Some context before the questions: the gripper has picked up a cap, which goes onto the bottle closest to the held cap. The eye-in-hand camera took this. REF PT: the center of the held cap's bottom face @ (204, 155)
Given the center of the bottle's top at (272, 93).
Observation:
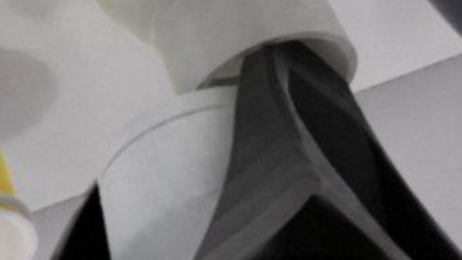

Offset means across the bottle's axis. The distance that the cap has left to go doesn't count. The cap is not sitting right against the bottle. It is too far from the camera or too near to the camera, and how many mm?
Too far from the camera, by 5.8 mm.
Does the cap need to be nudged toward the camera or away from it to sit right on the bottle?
Toward it
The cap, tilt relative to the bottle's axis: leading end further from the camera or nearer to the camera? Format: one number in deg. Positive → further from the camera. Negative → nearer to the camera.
5
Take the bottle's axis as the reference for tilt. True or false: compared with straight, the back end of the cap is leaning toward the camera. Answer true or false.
true
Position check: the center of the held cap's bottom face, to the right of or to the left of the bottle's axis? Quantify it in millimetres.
15.6 mm left
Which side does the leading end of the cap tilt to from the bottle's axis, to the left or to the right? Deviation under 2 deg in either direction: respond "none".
right
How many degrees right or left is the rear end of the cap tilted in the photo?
4° left.
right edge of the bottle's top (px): (358, 56)
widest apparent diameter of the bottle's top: 187 px
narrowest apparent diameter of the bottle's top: 94 px
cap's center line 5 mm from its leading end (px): (210, 179)
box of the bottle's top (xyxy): [183, 31, 358, 147]
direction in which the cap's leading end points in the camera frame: [-0.23, -0.64, 0.73]
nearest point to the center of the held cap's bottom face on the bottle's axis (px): (278, 106)
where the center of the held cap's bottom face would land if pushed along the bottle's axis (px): (199, 141)
